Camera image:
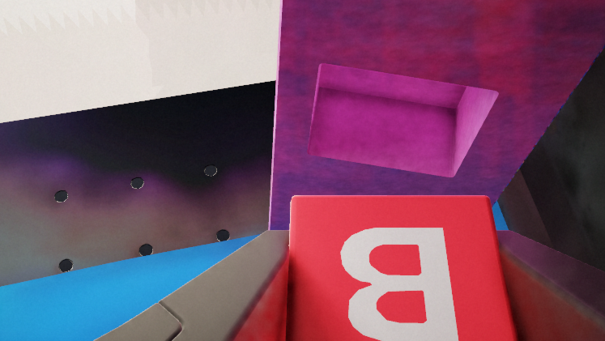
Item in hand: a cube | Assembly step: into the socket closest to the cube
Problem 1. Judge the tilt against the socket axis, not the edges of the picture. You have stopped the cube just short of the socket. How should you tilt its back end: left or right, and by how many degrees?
Left, 7.9°
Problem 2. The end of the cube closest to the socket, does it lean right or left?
It leans left.
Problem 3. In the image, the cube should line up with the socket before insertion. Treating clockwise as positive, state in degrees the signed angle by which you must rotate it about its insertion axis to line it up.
+5.8°
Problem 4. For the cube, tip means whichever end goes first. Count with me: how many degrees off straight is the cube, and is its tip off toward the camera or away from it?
10.3 degrees, away from the camera.
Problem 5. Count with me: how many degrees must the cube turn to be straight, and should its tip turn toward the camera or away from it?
10.3 degrees, toward the camera.
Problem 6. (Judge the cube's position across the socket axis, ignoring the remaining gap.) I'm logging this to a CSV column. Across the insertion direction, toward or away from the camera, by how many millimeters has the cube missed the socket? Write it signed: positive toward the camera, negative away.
4.5
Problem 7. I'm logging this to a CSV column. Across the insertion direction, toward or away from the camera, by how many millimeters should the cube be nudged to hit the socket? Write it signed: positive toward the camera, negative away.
-4.5
